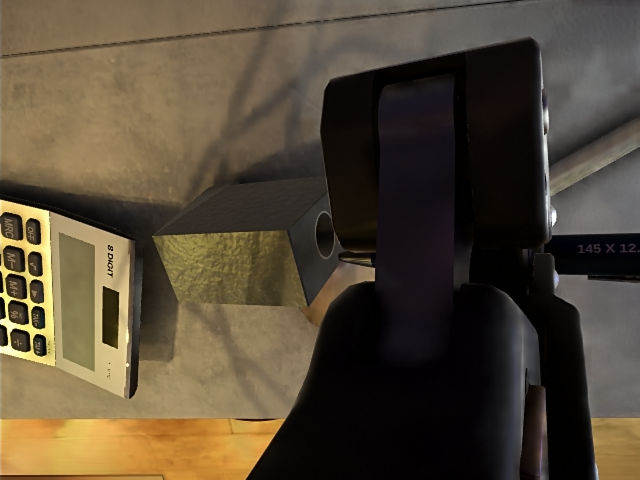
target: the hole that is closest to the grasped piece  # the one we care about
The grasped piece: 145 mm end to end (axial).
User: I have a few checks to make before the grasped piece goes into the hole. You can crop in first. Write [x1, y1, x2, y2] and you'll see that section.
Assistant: [250, 160, 420, 330]
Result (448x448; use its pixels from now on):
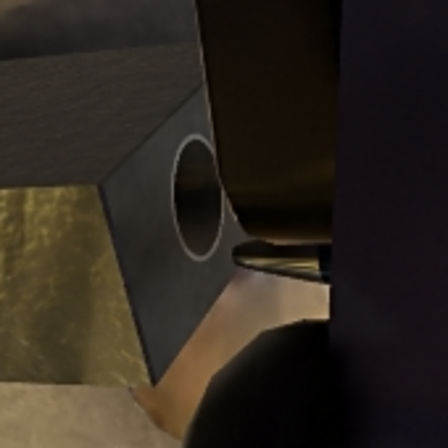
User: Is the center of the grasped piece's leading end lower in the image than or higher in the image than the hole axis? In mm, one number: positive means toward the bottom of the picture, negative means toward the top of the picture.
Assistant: +8
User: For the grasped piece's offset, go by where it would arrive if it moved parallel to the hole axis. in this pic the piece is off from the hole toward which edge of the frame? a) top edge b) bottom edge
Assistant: b
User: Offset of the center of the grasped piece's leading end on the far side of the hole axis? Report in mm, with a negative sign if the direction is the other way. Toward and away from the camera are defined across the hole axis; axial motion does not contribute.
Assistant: +2
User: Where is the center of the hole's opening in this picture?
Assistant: (198, 197)
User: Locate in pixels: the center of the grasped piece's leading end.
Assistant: (236, 255)
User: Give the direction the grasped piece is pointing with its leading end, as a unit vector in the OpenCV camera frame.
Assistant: [-0.89, 0.03, 0.45]
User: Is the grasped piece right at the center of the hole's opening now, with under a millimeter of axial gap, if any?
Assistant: no
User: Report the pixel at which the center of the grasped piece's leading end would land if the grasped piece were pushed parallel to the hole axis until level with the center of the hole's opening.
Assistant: (207, 255)
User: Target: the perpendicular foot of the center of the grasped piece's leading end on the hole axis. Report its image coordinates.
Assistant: (227, 196)
